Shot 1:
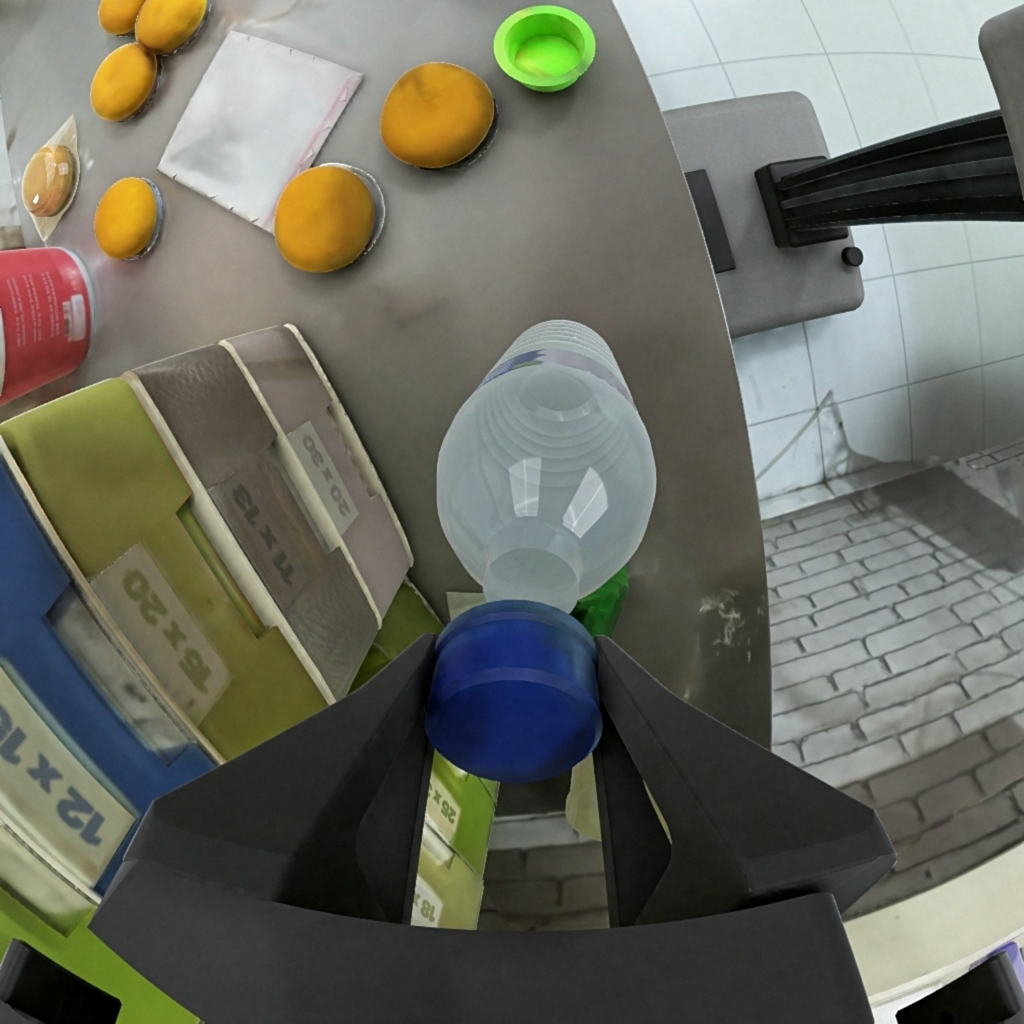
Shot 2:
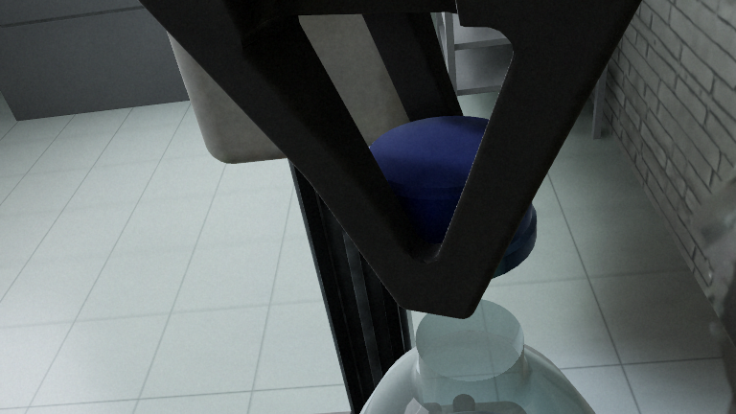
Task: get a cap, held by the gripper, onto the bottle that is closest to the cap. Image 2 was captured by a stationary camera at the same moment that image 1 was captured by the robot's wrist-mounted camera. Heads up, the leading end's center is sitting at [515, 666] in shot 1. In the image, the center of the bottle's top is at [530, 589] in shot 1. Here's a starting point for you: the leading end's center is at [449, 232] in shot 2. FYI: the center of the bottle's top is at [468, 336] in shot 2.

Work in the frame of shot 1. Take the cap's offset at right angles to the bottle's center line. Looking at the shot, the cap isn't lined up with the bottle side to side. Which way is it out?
Left
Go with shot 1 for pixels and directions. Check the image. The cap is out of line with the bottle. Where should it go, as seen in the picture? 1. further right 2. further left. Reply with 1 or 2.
1
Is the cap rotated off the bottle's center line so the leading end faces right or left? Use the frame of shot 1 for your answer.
Left
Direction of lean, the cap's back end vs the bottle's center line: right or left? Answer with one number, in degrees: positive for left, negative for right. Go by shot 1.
-5
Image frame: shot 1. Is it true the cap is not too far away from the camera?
Yes
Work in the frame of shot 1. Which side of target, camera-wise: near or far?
Near.
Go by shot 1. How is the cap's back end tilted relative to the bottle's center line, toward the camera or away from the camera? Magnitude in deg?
Toward, 1 deg
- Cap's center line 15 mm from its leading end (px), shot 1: [513, 717]
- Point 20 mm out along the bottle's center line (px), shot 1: [523, 637]
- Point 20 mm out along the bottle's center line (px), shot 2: [465, 276]
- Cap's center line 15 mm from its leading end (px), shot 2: [446, 170]
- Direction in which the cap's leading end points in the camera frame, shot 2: [0.12, 0.84, 0.52]
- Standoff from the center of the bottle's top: 32.8 mm
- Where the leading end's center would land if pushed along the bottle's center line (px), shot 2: [457, 336]
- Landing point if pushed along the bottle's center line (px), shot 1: [528, 581]
